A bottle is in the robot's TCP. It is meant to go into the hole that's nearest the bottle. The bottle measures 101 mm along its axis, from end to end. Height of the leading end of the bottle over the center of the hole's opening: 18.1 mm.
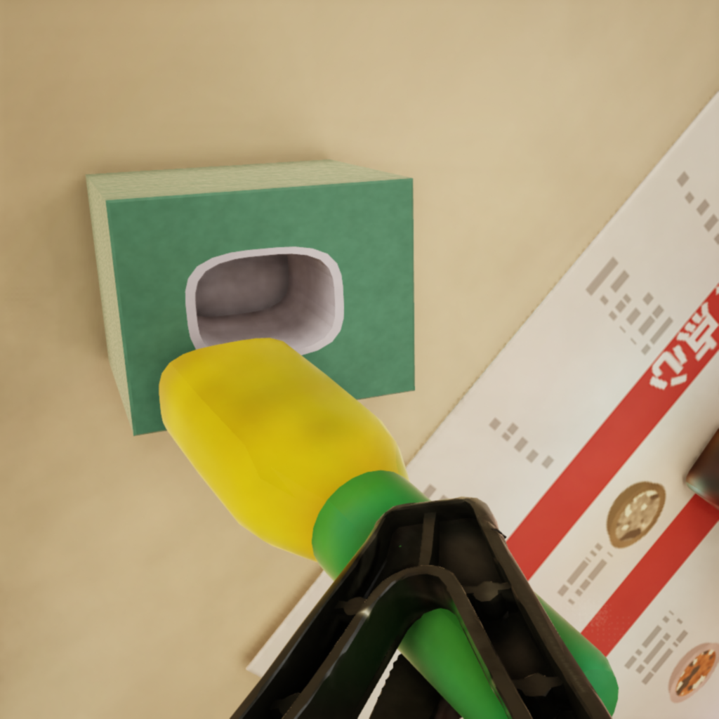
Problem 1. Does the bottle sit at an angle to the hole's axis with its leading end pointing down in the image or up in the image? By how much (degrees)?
Up, 6 deg
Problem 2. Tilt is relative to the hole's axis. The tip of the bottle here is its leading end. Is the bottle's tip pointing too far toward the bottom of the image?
No
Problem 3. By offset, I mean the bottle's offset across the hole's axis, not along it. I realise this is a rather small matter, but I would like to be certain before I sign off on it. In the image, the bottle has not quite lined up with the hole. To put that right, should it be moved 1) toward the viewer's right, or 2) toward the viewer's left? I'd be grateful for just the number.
1
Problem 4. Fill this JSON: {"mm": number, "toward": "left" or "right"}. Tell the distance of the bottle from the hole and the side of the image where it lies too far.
{"mm": 14, "toward": "left"}
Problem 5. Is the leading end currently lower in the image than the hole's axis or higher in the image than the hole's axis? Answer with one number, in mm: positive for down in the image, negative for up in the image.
11
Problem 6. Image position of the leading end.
(226, 384)
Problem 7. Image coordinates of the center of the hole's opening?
(267, 305)
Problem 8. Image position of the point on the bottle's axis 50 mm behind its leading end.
(347, 507)
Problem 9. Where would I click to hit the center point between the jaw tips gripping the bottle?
(454, 562)
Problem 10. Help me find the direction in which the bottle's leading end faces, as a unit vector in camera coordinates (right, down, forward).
[-0.50, -0.36, 0.79]
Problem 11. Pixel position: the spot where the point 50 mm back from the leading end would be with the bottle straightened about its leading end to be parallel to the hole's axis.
(299, 487)
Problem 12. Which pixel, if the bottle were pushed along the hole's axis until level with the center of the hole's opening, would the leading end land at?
(208, 359)
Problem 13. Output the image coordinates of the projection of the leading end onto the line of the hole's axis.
(290, 325)
